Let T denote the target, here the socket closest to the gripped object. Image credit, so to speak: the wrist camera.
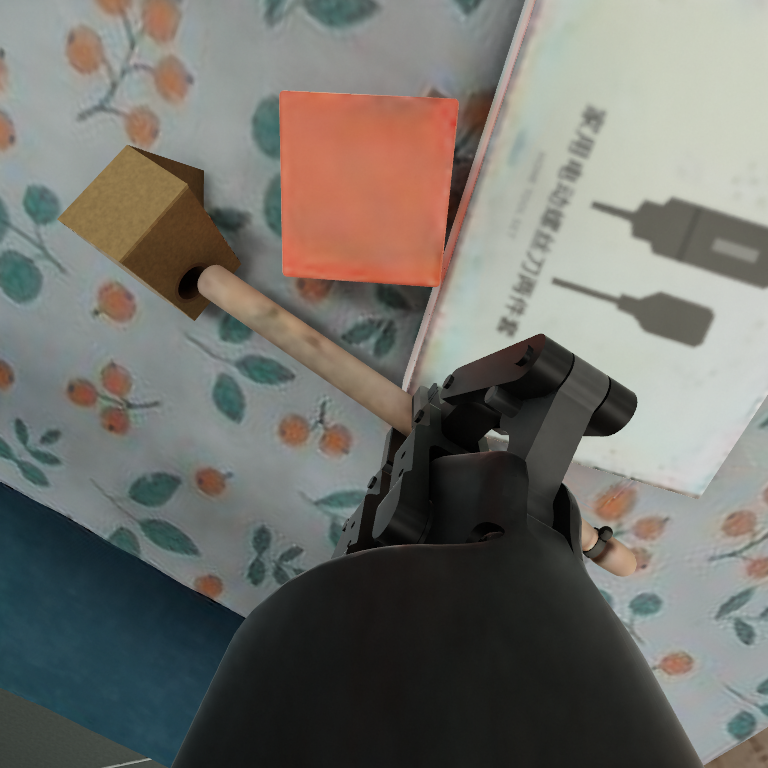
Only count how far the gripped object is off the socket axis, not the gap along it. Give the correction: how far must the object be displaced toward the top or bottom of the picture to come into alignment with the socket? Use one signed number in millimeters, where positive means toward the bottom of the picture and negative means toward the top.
+6 mm

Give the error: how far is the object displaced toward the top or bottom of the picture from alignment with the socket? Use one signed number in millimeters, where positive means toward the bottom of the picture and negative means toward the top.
-6 mm

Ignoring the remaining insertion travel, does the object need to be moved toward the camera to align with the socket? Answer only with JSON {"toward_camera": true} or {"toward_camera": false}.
{"toward_camera": false}
